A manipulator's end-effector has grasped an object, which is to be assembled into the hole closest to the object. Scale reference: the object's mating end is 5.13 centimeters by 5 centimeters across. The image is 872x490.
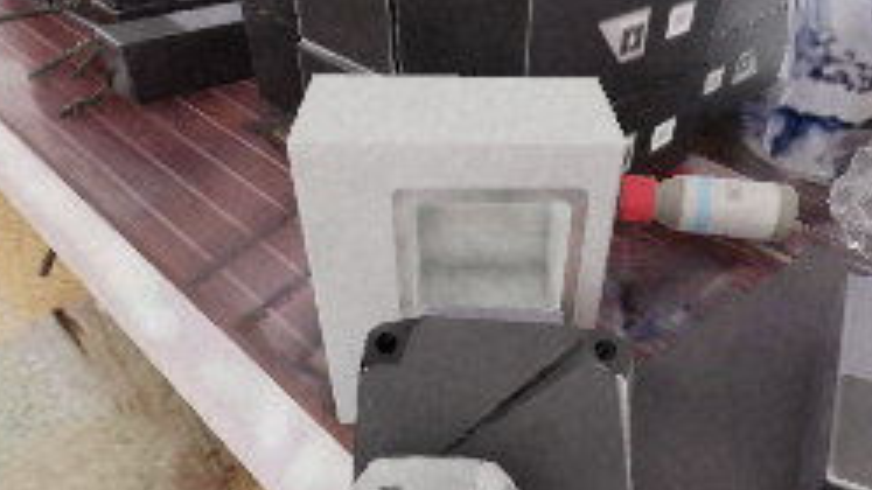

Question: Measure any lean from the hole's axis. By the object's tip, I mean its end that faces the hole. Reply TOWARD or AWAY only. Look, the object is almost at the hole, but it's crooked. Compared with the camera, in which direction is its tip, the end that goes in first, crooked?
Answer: TOWARD

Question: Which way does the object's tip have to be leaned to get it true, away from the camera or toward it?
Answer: Away

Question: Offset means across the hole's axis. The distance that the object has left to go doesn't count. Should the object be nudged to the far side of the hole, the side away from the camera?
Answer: No

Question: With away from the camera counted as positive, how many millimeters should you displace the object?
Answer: -33.0 mm

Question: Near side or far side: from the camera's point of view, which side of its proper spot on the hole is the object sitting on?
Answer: Far side

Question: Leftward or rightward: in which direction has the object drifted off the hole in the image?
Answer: Leftward

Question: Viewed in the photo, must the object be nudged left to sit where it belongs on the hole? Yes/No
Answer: No

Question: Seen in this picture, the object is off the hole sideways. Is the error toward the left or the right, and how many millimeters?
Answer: Toward the left, 2.5 mm

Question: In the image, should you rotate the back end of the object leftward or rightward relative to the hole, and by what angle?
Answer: Rightward, 4°

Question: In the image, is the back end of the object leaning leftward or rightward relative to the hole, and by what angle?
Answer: Leftward, 4°

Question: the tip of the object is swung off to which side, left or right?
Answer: right
